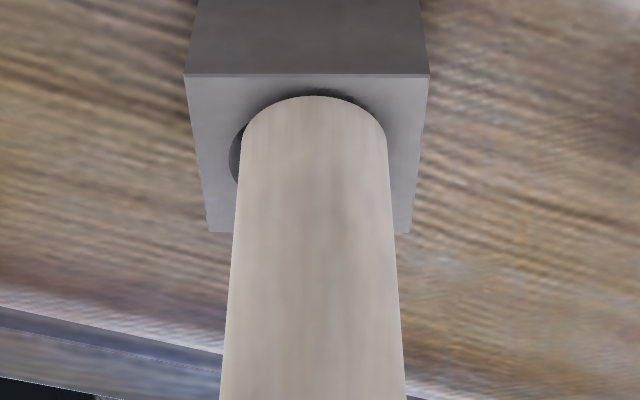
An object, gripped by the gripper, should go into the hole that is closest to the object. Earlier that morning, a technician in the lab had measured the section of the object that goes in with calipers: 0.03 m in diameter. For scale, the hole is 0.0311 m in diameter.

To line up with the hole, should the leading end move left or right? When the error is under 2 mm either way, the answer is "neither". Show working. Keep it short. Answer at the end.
Leading end at (314, 148), hole at (301, 163)
Gap along the axis ≈ 1.4 mm
Pushed straight in, it lands at (314, 144)
Its miss has a component of 12.4 px right
Scale that way ≈ 4.75 px/mm
Offset = 12.4 / 4.75 = 2.6 mm
=> Left
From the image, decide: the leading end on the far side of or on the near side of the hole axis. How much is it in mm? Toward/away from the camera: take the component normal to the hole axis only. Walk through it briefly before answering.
Leading end at (314, 148), hole at (301, 163)
Gap along the axis ≈ 1.4 mm
Pushed straight in, it lands at (314, 144)
Its miss has a component of 19.8 px to the near side
Scale that way ≈ 3.48 px/mm
Offset = 19.8 / 3.48 = 5.7 mm
=> Near side, 5.7 mm
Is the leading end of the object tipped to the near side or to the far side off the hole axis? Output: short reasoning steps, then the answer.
Leading end at (314, 148)
50 mm back along its center line: (311, 370)
If it were straight, that would be at (310, 358)
The difference has a component of 13.3 px to the far side
At about 3.28 px/mm, that's 13.3 / 3.28 = 4.1 mm
Its back end leans asin(4.1 / 50) = 5° that way, so its leading end points to the near side
=> Near side
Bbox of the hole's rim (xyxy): [228, 107, 374, 213]
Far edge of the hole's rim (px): (300, 213)
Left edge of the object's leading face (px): (241, 147)
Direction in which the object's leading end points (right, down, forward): [0.00, -0.78, 0.63]
